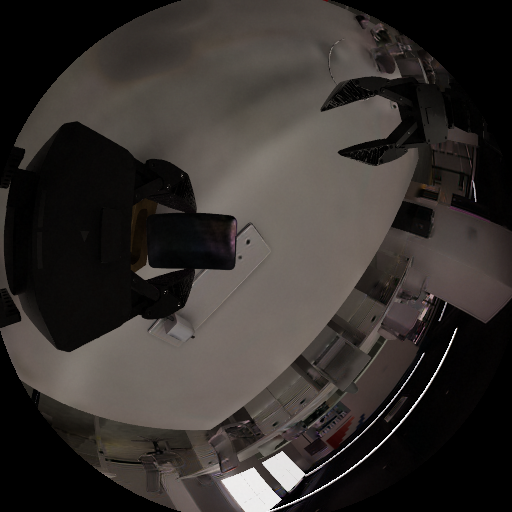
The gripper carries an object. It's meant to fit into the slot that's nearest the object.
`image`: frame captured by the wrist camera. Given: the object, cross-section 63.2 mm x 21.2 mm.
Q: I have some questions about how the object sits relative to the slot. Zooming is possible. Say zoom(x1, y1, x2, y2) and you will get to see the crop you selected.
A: zoom(110, 180, 260, 330)
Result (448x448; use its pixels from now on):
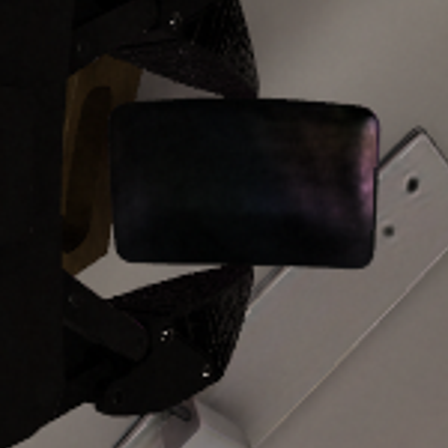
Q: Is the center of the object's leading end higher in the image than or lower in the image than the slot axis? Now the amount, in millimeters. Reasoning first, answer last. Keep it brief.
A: Leading end at (112, 180), slot at (85, 170)
Gap along the axis ≈ 13.3 mm
Pushed straight in, it lands at (84, 172)
Its miss has a component of 1.9 px down in the image
Scale that way ≈ 2.56 px/mm
Offset = 1.9 / 2.56 = 0.7 mm
So: lower, 0.7 mm
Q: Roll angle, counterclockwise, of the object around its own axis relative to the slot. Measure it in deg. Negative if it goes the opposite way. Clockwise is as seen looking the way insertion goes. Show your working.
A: Across its leading end, its midline runs from (111, 110) to (116, 247)
Matched to the slot, that would run from (111, 110) to (116, 247)
So it's rolled about 0°
So: 0
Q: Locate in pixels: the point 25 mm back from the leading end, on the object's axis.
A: (170, 181)
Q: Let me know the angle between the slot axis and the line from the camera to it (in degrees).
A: 63°
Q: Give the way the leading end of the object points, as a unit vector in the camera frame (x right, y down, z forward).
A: [-0.99, -0.03, -0.17]
